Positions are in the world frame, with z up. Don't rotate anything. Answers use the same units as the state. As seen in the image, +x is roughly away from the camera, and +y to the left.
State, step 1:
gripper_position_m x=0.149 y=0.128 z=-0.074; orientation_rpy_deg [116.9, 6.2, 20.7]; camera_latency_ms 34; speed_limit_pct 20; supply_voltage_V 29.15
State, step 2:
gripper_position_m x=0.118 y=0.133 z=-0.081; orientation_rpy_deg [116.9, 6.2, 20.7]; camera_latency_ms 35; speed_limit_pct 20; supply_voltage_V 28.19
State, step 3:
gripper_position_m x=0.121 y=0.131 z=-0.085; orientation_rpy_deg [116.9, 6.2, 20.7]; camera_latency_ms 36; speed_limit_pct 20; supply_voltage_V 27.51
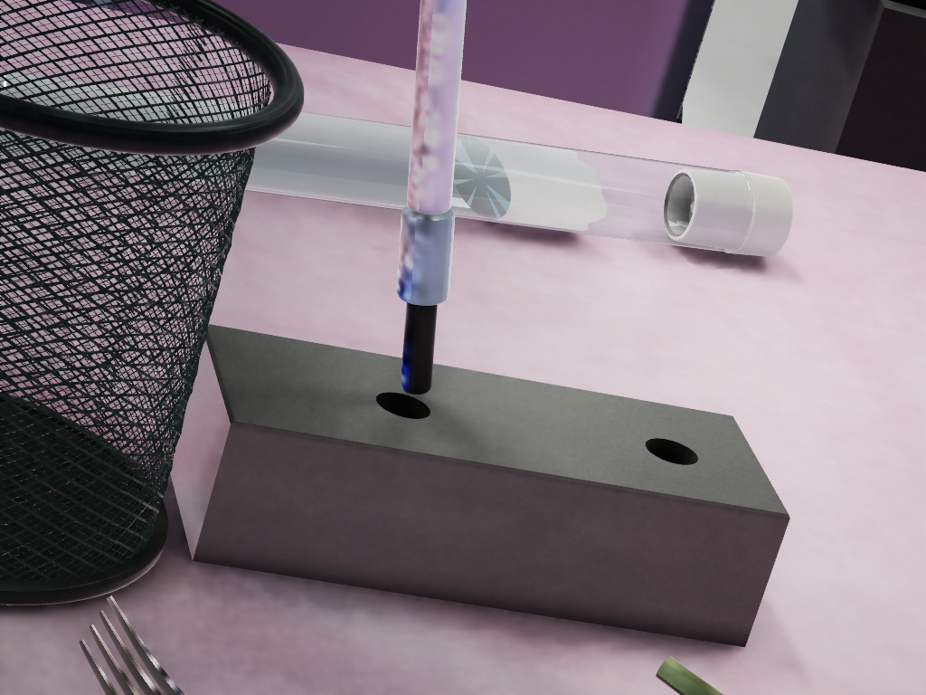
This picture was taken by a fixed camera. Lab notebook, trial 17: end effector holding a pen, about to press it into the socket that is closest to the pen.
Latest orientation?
[116.9, 6.2, 20.7]
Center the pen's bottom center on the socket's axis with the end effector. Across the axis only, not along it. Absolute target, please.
x=0.117 y=0.133 z=-0.085
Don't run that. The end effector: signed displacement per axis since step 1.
x=-0.028 y=0.003 z=-0.011
